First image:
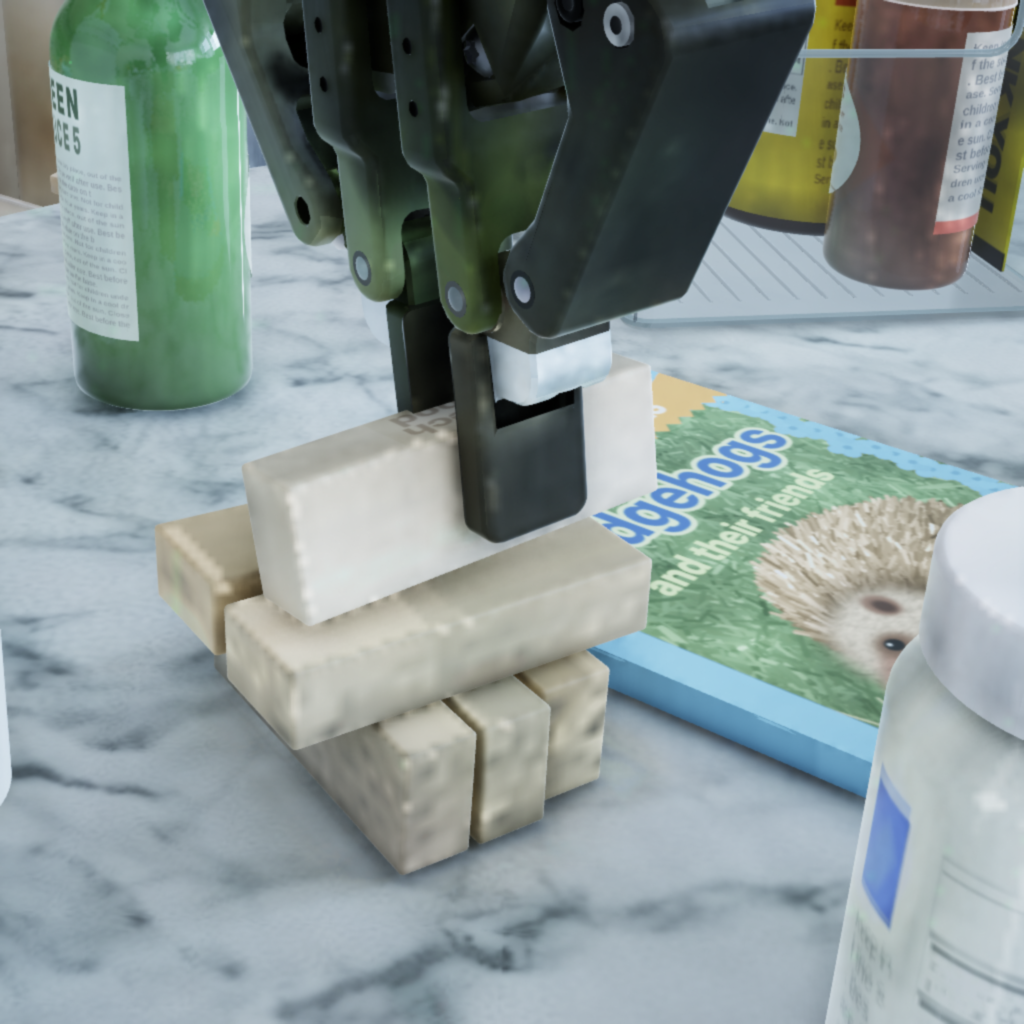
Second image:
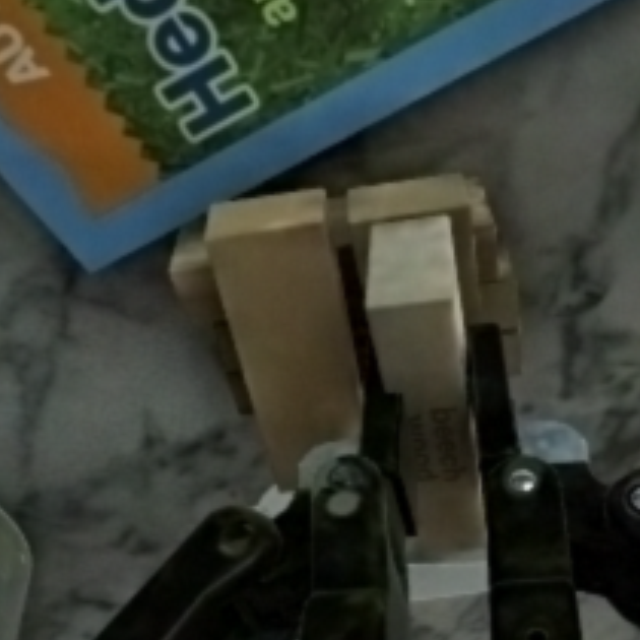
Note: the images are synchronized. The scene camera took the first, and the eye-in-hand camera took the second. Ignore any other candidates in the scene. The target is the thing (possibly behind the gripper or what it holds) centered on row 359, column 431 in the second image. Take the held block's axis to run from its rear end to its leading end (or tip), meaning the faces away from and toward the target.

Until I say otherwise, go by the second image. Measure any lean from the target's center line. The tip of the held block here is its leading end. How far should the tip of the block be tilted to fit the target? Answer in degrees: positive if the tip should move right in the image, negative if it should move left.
-7°

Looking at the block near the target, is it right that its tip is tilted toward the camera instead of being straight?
Yes

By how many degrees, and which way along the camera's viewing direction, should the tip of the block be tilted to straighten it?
4° away from the camera

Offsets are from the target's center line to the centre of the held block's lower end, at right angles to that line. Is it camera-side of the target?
Yes.

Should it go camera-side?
No.

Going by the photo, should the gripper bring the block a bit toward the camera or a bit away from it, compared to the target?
A bit away from the camera, 4.4 mm.
